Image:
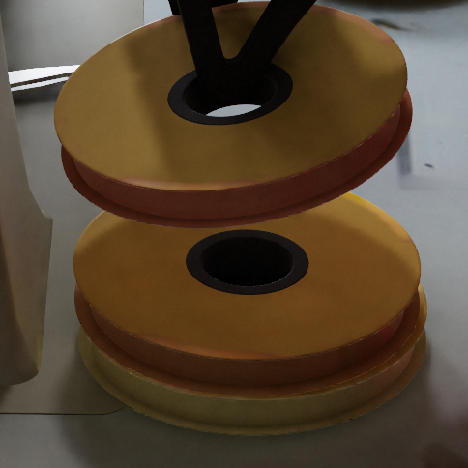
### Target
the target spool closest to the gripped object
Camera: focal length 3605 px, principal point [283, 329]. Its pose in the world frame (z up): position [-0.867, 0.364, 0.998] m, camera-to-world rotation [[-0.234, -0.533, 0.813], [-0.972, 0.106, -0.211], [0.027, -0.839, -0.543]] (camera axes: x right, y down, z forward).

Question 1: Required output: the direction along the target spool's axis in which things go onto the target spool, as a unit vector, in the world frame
[0.00, 0.00, -1.00]

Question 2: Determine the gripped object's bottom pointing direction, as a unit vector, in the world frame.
[-0.01, -0.15, -0.99]

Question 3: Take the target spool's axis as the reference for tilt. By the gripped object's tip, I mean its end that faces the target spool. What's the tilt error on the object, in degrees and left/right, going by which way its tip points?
8° right

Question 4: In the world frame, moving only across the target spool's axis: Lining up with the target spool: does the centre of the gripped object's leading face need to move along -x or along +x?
-x

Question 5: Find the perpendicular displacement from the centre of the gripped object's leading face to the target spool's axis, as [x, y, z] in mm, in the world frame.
[-5.9, -3.4, 0.0]

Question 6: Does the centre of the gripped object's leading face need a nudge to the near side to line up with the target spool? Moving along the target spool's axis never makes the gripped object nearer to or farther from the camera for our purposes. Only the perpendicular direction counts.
yes

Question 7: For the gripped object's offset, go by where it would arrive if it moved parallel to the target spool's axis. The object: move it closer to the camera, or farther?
Closer

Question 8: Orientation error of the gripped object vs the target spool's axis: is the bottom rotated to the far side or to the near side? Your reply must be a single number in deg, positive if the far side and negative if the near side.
2

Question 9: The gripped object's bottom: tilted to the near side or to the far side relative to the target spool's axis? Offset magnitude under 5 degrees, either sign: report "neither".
neither

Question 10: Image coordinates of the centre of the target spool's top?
[247, 261]

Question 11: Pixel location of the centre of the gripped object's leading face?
[236, 129]

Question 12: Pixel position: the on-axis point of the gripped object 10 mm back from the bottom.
[232, 104]

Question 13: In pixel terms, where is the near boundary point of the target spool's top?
[245, 358]

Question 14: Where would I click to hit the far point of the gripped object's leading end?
[238, 39]

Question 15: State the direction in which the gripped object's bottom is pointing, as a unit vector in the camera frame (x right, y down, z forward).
[0.12, 0.82, 0.56]

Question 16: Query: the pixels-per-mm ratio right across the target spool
2.9

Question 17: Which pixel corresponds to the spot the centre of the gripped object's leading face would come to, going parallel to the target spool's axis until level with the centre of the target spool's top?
[233, 253]
